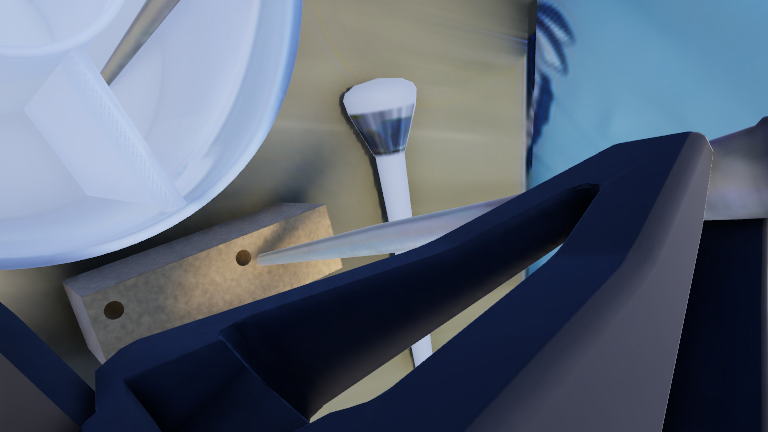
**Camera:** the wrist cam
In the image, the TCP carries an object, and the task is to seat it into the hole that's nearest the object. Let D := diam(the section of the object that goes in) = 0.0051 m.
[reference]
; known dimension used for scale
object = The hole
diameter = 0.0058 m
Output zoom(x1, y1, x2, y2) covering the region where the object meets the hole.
zoom(230, 230, 330, 330)
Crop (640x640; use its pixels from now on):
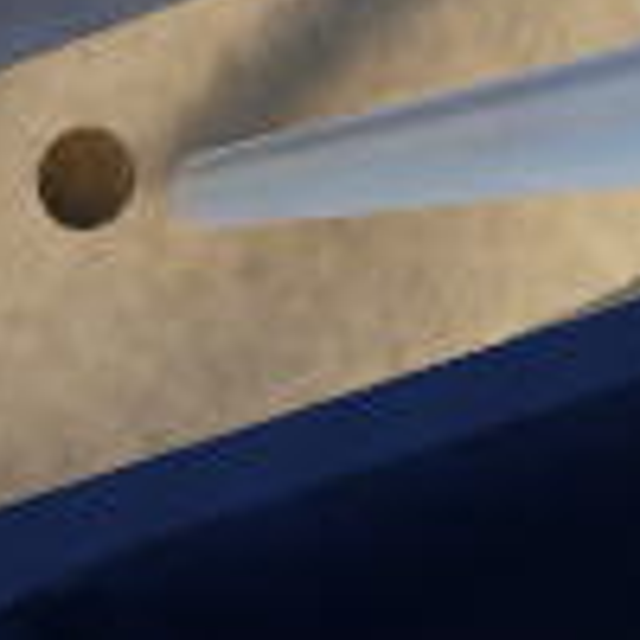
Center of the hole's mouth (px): (86, 178)
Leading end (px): (195, 193)
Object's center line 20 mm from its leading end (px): (359, 164)
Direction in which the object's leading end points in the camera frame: [-0.58, 0.13, 0.80]
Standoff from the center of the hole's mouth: 9.3 mm
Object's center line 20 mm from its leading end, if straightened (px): (369, 232)
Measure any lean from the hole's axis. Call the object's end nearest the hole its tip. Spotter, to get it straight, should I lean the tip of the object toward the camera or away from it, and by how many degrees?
Toward the camera, 4°
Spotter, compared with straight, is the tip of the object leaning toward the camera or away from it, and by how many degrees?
Away from the camera, 4°
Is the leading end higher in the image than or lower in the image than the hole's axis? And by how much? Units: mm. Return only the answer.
0.5 mm higher
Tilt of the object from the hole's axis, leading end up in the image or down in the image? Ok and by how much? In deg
9° down
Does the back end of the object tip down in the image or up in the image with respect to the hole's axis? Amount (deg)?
9° up
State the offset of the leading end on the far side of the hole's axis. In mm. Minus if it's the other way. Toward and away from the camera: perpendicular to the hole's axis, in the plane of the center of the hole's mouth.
2.1
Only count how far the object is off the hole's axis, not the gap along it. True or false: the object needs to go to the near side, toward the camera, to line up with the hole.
True
